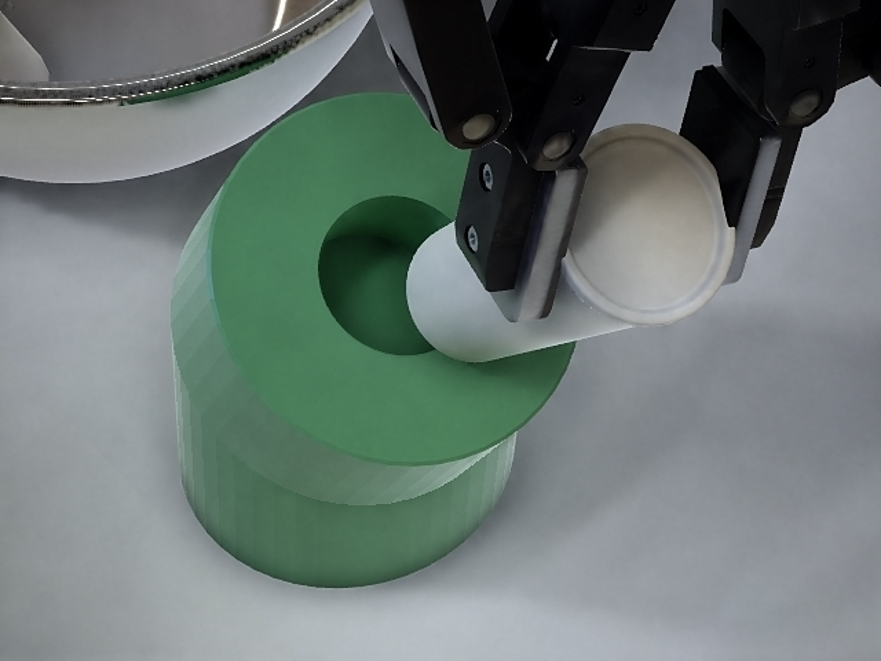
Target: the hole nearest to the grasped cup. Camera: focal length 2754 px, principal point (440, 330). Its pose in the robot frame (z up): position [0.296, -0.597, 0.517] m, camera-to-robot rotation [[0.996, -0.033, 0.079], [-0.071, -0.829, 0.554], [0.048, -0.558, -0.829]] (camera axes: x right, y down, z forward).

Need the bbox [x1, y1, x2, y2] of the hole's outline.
[318, 196, 478, 355]
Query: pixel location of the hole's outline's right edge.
(478, 282)
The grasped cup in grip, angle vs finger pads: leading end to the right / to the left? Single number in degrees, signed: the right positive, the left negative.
-1.0
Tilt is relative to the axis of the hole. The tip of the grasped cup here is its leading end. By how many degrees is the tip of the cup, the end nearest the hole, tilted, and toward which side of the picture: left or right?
6.4° to the left
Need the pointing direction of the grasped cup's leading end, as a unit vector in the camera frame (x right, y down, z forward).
[-0.39, 0.15, 0.91]
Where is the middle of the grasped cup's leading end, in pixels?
(469, 293)
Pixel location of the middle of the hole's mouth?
(399, 275)
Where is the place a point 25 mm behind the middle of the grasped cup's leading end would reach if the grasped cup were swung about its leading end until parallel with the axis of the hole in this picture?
(508, 256)
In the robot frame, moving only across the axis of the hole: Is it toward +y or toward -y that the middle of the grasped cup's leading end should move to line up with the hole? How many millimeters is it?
3.2 mm +y
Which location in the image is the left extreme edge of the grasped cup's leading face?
(404, 285)
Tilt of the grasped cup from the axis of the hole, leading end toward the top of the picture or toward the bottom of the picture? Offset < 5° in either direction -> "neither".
up
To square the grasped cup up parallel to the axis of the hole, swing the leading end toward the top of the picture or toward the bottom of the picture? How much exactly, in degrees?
6.8° down
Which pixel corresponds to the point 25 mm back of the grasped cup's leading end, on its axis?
(521, 272)
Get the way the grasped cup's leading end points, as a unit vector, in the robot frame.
[-0.32, 0.41, -0.85]
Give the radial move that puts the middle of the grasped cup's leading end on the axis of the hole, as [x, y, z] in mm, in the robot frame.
[-13.4, 3.2, 4.3]
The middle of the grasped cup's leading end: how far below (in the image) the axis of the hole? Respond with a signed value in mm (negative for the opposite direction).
3.6
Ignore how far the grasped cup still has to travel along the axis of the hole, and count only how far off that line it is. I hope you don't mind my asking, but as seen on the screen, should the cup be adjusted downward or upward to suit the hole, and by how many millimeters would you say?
Upward, 3.6 mm
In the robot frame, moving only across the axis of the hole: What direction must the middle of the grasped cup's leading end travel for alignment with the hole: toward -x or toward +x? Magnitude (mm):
13.4 mm -x
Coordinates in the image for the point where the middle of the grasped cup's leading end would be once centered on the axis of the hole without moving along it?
(403, 270)
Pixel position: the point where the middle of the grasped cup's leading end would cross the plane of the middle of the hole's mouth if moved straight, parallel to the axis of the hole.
(464, 298)
